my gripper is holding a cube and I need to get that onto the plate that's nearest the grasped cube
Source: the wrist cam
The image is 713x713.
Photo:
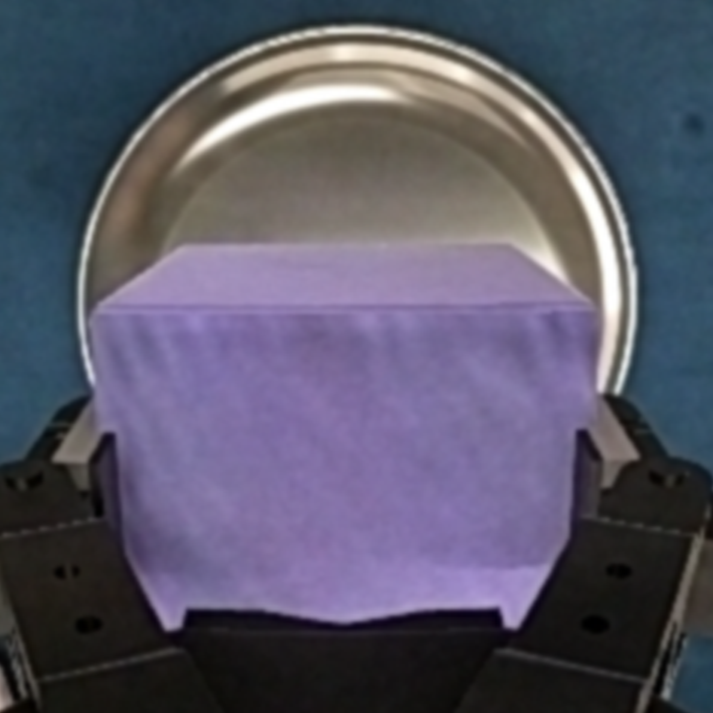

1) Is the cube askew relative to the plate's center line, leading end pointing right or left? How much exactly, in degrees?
0°
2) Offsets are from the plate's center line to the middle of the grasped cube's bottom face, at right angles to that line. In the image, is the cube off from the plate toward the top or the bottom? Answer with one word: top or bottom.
bottom
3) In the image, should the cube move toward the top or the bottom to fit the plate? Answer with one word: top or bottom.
top
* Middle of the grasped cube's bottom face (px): [349, 413]
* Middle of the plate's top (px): [356, 327]
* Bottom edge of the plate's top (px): [354, 544]
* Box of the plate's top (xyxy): [125, 88, 589, 542]
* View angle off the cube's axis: 17°
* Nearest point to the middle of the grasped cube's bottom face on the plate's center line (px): [357, 347]
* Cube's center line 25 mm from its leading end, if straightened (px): [348, 453]
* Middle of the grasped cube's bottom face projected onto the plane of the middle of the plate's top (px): [349, 387]
